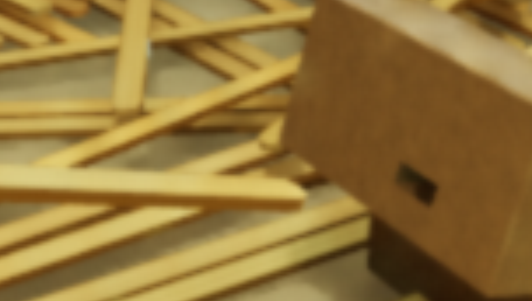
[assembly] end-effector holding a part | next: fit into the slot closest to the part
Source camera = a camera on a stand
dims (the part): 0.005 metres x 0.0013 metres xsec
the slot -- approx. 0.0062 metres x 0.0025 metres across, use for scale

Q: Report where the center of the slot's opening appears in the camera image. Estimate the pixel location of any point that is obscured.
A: (415, 184)

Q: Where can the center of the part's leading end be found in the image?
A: (300, 195)

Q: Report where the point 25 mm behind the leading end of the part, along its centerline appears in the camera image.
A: (44, 184)

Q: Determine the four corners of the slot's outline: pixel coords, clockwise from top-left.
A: (400, 160), (438, 185), (430, 208), (394, 182)

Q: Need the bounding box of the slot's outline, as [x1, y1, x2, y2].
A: [394, 160, 438, 208]

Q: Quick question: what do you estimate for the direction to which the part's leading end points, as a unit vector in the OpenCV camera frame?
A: [0.87, 0.04, 0.49]

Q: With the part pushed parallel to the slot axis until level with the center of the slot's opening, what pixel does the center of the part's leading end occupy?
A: (430, 195)

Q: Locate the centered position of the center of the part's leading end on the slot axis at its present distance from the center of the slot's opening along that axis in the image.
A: (287, 183)

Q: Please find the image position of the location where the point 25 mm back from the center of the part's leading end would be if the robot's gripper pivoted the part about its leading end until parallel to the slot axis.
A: (56, 194)

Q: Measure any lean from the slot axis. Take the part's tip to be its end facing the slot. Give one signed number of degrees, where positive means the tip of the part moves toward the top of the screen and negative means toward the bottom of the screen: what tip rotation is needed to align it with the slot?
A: 2

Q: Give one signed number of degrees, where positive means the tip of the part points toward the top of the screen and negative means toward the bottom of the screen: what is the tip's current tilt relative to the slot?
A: -2

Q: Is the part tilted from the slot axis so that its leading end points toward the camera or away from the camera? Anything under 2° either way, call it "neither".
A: Toward

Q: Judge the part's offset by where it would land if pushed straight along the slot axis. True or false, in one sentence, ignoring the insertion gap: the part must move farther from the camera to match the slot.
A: True, it must move farther from the camera.

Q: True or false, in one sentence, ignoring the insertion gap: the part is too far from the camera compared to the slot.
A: False, it is not too far from the camera.
